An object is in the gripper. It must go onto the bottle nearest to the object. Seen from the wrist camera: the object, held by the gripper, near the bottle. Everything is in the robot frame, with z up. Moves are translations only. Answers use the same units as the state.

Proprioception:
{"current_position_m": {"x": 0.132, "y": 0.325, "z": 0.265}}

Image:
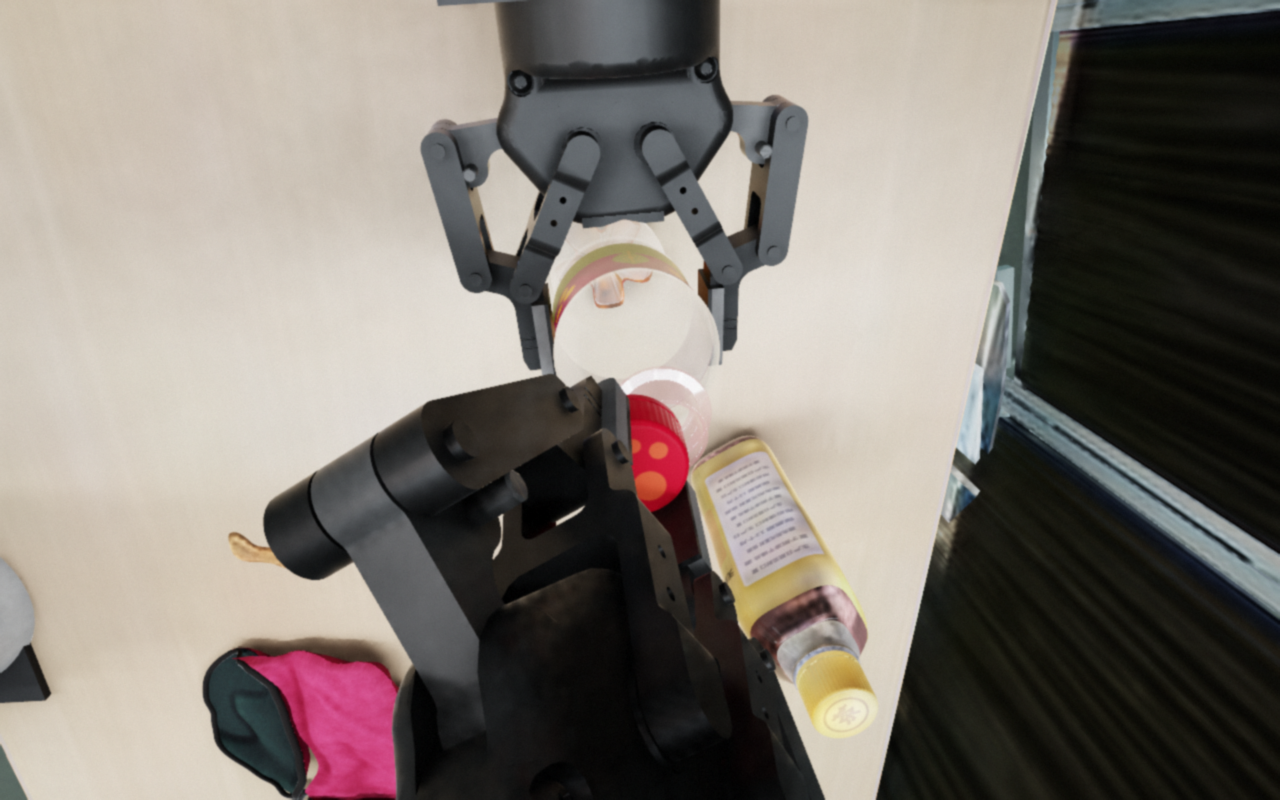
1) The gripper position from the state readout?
{"x": 0.132, "y": 0.325, "z": 0.265}
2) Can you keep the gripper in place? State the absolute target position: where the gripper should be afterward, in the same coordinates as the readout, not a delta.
{"x": 0.132, "y": 0.325, "z": 0.265}
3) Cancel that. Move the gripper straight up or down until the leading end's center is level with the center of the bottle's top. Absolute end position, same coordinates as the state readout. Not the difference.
{"x": 0.132, "y": 0.325, "z": 0.259}
